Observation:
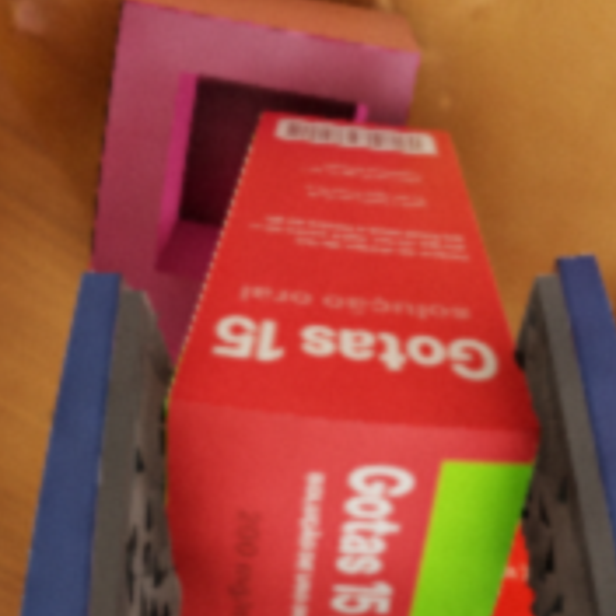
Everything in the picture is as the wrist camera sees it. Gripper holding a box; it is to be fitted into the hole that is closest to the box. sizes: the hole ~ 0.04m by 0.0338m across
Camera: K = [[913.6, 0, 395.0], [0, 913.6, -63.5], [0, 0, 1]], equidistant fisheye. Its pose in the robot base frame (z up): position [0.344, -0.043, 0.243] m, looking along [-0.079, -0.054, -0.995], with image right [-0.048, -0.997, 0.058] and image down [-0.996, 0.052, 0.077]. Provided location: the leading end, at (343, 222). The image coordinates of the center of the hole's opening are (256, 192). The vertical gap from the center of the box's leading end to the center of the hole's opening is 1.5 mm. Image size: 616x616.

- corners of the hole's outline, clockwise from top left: (180, 70), (368, 105), (329, 303), (153, 271)
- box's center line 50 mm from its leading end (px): (339, 372)
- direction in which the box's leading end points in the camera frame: [-0.04, -0.10, 0.99]
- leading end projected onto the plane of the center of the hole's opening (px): (343, 219)

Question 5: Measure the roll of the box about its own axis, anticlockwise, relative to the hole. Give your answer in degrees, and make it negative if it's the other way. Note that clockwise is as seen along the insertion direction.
+4

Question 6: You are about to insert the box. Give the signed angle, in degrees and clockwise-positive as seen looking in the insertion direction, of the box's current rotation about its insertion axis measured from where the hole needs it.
-4°

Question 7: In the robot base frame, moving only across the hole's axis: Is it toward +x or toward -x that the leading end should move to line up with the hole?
+x

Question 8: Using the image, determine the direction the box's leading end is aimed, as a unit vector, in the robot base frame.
[0.03, -0.02, -1.00]

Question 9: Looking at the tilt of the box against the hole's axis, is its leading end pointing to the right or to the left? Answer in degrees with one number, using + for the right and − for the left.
+1

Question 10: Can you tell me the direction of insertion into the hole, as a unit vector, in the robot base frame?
[0.00, 0.00, -1.00]

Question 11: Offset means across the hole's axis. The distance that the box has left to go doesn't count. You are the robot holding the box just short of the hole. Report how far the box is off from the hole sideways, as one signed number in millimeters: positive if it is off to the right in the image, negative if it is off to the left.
+16 mm

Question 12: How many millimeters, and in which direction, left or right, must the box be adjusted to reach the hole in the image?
16 mm, left

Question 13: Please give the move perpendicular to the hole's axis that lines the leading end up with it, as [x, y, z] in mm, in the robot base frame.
[6.0, 15.5, 0.0]

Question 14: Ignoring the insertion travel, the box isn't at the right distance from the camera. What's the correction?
Bring it closer to the camera.

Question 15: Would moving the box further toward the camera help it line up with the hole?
Yes

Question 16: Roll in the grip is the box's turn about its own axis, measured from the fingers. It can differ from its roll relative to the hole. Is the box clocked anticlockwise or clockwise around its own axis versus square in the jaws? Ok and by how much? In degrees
clockwise, 8°

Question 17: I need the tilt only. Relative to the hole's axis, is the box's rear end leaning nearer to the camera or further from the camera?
further

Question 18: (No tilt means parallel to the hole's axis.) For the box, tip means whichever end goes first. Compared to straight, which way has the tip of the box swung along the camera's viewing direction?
Toward the camera
